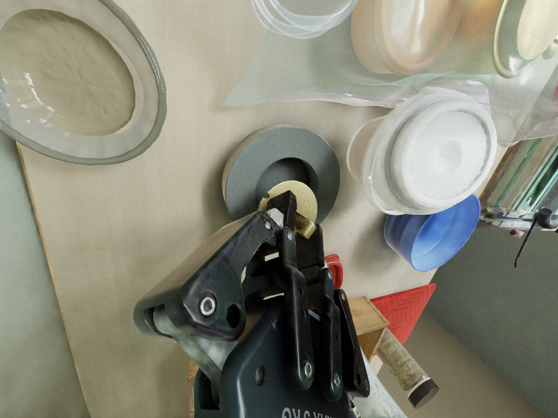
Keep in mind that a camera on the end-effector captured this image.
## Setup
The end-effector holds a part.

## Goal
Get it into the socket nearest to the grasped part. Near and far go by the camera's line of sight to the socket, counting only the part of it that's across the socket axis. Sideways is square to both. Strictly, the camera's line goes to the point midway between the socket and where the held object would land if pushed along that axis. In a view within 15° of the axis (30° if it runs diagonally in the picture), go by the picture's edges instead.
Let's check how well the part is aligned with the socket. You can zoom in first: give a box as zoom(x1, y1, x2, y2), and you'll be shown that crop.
zoom(190, 120, 340, 270)
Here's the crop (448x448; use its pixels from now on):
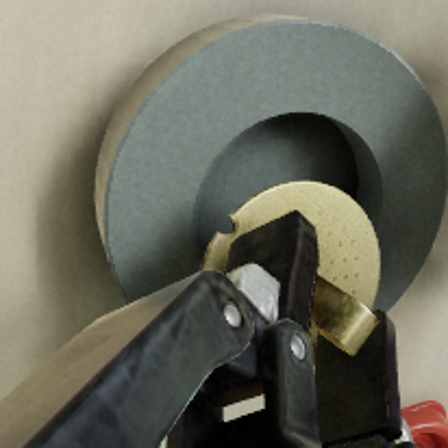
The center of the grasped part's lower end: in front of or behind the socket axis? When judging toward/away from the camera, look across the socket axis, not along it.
behind
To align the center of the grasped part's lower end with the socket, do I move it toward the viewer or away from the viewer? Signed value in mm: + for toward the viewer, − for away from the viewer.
5.6
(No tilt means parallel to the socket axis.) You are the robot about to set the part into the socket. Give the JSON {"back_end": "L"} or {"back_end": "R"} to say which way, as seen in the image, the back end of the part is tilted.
{"back_end": "R"}
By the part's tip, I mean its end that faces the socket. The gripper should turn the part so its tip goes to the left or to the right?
So the tip goes to the right.
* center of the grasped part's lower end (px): (291, 286)
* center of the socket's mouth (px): (292, 215)
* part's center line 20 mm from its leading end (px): (333, 308)
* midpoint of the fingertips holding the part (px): (316, 279)
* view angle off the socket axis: 30.3 deg
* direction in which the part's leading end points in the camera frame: [-0.49, -0.24, 0.84]
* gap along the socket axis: 17.7 mm
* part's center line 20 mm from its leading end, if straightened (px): (321, 321)
